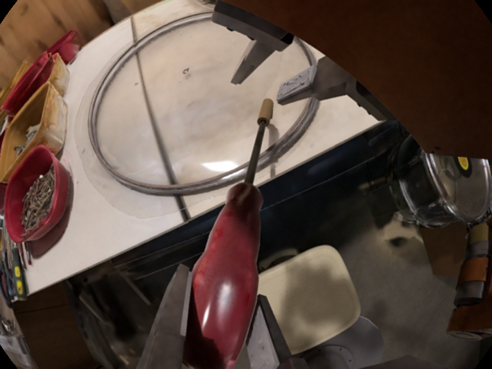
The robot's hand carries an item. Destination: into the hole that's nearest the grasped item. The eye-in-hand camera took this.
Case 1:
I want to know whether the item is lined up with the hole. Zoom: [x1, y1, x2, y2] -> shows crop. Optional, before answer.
[200, 90, 300, 190]
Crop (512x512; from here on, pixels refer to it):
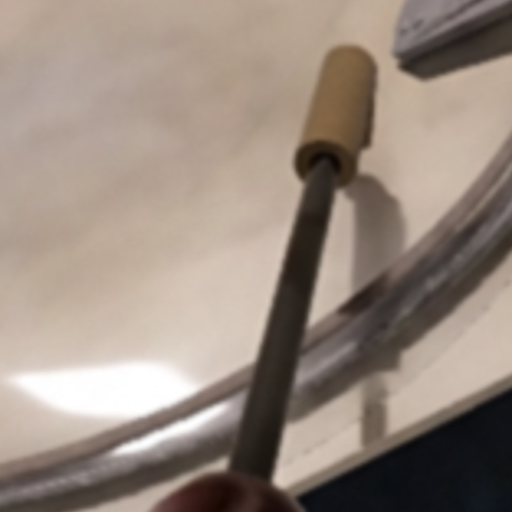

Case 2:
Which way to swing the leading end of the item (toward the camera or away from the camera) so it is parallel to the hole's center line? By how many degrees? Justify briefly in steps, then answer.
Leading end at (326, 161)
50 mm back along its center line: (290, 310)
If it were straight, that would be at (281, 340)
The difference has a component of 29.6 px toward the camera
At about 4.68 px/mm, that's 29.6 / 4.68 = 6.3 mm
Its tail end leans asin(6.3 / 50) = 7° that way, so its leading end points away from the camera
So: Toward, 7 degrees

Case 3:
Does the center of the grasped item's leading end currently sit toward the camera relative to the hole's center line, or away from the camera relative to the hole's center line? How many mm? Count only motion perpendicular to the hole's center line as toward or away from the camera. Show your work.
Leading end at (326, 161), hole at (324, 166)
Gap along the axis ≈ 1.0 mm
Pushed straight in, it lands at (327, 158)
Its miss has a component of 8.3 px toward the camera
Scale that way ≈ 4.23 px/mm
Offset = 8.3 / 4.23 = 2.0 mm
So: Toward, 2.0 mm
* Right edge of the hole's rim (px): (342, 170)
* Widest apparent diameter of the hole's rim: 35 px
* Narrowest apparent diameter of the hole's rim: 28 px
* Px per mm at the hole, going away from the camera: 4.2
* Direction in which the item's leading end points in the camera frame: [0.18, -0.70, 0.69]
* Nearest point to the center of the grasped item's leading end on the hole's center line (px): (324, 169)
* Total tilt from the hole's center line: 7 degrees
